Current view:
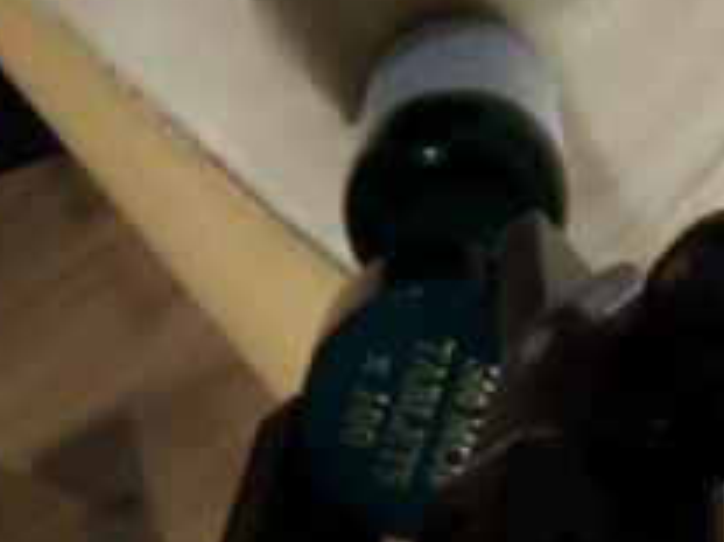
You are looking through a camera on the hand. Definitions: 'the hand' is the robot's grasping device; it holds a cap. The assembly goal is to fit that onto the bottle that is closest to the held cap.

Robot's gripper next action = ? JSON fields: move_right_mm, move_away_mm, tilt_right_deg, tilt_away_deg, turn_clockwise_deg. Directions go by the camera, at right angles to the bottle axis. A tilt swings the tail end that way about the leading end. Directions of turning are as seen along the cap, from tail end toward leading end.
{"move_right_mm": 0.3, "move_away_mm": 8.3, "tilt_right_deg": 1, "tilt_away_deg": -1, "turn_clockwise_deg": 0}
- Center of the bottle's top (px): [455, 253]
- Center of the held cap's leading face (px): [449, 367]
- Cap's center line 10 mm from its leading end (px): [446, 404]
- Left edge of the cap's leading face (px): [311, 364]
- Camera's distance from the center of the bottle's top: 24.6 cm
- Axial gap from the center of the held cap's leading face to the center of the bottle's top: 59.9 mm
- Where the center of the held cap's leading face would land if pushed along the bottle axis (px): [455, 213]
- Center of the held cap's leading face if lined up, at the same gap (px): [449, 419]
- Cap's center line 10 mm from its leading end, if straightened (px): [447, 403]
